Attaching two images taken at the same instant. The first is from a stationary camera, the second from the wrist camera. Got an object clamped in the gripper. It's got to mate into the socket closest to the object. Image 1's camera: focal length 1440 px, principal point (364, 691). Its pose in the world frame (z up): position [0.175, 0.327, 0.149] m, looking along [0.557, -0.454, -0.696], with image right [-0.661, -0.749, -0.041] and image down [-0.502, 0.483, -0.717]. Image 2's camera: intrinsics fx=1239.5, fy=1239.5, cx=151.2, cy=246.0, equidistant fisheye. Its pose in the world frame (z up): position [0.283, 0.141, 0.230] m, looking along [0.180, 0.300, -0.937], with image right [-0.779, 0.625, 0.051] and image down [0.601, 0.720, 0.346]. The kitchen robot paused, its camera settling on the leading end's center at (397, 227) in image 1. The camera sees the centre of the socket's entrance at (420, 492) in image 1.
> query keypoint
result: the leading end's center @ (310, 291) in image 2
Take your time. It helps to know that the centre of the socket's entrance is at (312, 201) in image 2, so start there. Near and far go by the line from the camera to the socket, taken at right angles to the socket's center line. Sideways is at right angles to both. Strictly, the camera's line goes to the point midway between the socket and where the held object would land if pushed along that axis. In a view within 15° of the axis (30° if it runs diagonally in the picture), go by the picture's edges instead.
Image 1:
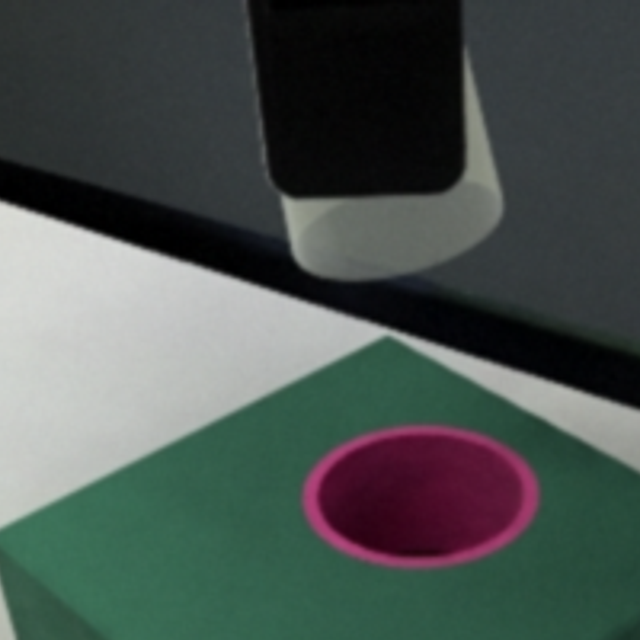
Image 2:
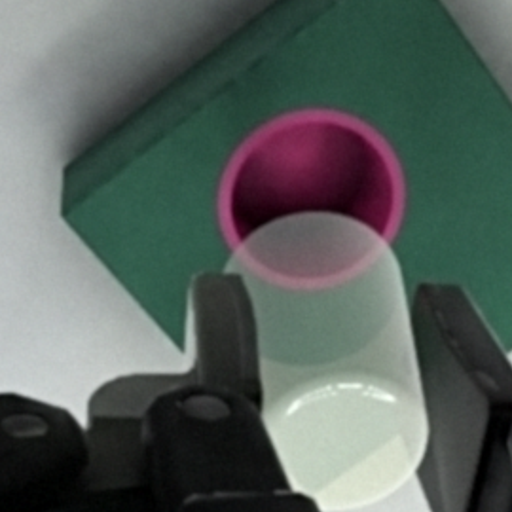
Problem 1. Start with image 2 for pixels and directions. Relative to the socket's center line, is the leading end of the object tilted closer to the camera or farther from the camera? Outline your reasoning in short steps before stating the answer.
Leading end at (310, 291)
30 mm back along its center line: (335, 420)
If it were straight, that would be at (350, 384)
The difference has a component of 28.7 px farther from the camera
At about 6.92 px/mm, that's 28.7 / 6.92 = 4.1 mm
Its back end leans asin(4.1 / 30) = 8° that way, so its leading end points closer to the camera
Final answer: Closer
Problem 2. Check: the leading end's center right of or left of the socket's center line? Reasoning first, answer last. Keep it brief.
Leading end at (310, 291), socket at (312, 201)
Gap along the axis ≈ 36.0 mm
Pushed straight in, it lands at (275, 212)
Its miss has a component of 38.5 px left
Scale that way ≈ 5.78 px/mm
Offset = 38.5 / 5.78 = 6.7 mm
Final answer: Left
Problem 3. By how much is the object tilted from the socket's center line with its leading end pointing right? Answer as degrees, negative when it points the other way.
+7
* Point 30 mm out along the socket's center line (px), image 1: (417, 296)
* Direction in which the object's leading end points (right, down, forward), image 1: [0.22, 0.73, 0.65]
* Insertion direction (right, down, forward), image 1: [0.04, 0.72, 0.70]
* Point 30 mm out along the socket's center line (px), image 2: (346, 264)
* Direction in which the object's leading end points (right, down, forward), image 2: [0.00, -0.51, 0.86]
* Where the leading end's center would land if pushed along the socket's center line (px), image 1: (403, 466)
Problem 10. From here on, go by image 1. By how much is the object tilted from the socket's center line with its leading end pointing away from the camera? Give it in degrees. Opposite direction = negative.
-2
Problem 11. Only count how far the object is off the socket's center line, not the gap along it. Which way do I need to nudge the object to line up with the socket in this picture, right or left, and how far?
Right, 2.3 mm
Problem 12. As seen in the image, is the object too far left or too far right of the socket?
Too far left
